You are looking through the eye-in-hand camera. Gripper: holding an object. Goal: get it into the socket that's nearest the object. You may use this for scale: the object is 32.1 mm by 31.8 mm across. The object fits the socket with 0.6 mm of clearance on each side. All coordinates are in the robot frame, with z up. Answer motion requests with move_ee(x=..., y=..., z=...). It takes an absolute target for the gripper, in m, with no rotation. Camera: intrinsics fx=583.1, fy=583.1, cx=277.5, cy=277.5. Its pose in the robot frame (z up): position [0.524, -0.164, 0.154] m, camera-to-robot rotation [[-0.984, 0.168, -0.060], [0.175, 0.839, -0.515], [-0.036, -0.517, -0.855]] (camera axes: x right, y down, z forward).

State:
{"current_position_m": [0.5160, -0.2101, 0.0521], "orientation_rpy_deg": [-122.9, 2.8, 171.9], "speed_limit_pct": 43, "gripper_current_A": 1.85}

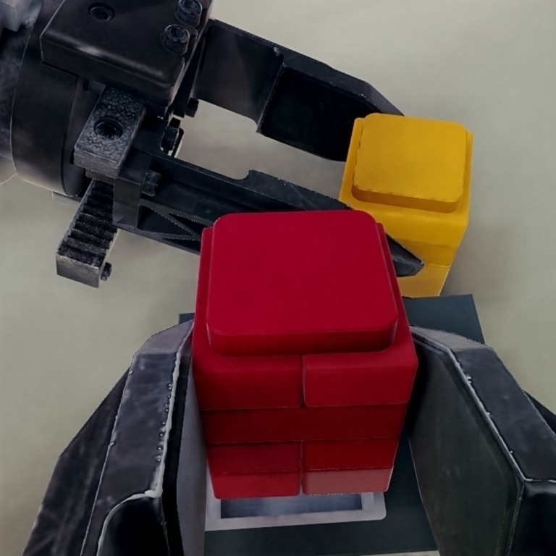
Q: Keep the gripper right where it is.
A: move_ee(x=0.5160, y=-0.2101, z=0.0521)

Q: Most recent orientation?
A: [-122.9, 2.8, 171.9]
